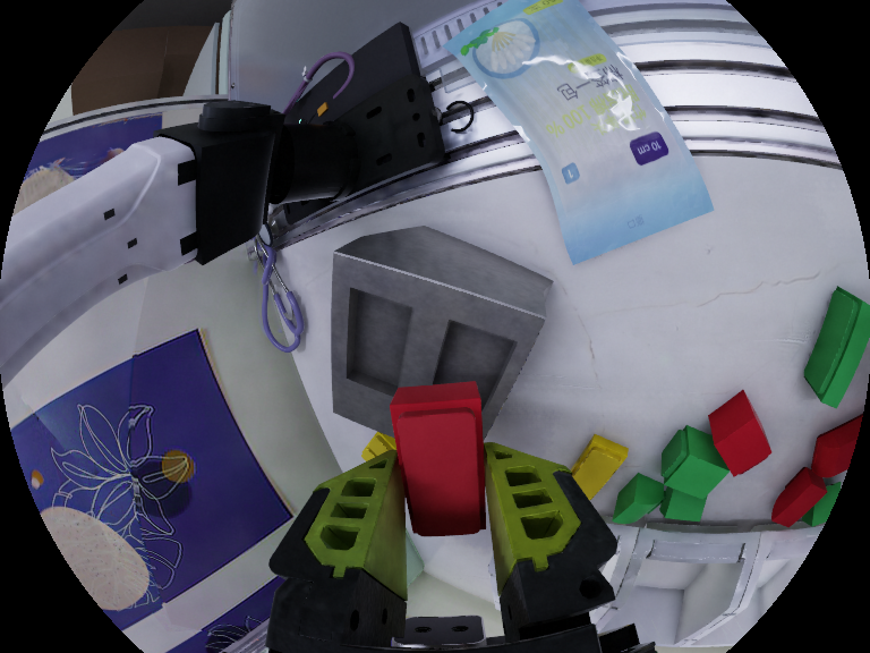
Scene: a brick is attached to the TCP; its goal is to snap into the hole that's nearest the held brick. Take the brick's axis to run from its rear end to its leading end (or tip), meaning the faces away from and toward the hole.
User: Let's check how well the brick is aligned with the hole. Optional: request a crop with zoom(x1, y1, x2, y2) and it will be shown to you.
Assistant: zoom(300, 280, 620, 600)
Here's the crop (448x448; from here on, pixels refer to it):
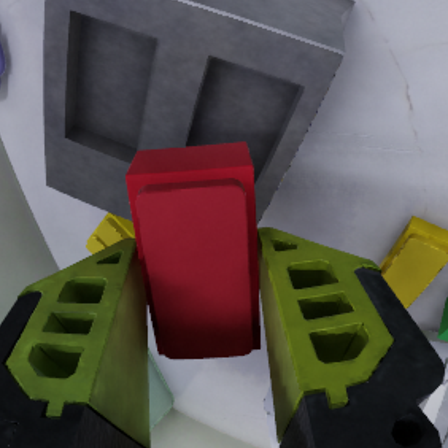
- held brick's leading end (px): (201, 241)
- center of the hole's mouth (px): (231, 139)
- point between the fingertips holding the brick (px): (199, 237)
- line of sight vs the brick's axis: 31.5°
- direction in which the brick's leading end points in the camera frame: [0.04, -0.13, 0.99]
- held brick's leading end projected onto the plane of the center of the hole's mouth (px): (232, 140)
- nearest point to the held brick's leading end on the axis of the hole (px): (200, 240)
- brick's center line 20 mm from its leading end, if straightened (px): (183, 294)

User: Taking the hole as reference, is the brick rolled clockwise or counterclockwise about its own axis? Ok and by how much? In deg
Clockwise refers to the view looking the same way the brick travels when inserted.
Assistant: counterclockwise, 21.5°

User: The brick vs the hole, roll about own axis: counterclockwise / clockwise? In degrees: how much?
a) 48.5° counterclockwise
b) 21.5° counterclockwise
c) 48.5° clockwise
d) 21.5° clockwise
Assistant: b

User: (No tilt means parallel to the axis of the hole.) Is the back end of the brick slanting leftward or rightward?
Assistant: It slants rightward.

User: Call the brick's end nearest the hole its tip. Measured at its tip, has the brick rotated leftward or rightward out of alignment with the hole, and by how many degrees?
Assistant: Leftward, 8.2°

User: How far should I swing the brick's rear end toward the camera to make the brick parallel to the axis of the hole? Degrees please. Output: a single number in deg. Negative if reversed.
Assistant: -25.0
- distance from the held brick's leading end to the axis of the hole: 0.02 cm
